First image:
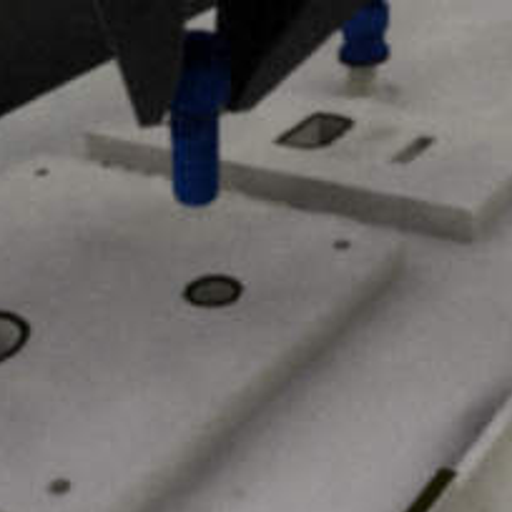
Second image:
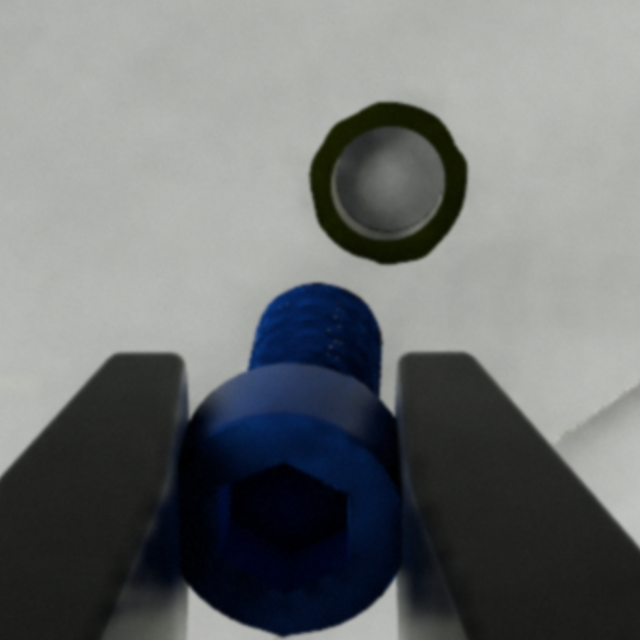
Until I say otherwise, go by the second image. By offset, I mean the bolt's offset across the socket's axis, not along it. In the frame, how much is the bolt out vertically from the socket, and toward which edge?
9 mm, toward the bottom edge
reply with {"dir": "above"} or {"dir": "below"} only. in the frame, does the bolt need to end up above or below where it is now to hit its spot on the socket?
{"dir": "above"}
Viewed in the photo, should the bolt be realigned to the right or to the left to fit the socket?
Right
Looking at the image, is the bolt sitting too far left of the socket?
Yes
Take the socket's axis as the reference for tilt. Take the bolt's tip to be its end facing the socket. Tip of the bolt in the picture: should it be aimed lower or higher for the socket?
lower
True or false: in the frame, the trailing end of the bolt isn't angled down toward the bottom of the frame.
False
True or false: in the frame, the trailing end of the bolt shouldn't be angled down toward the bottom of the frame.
True
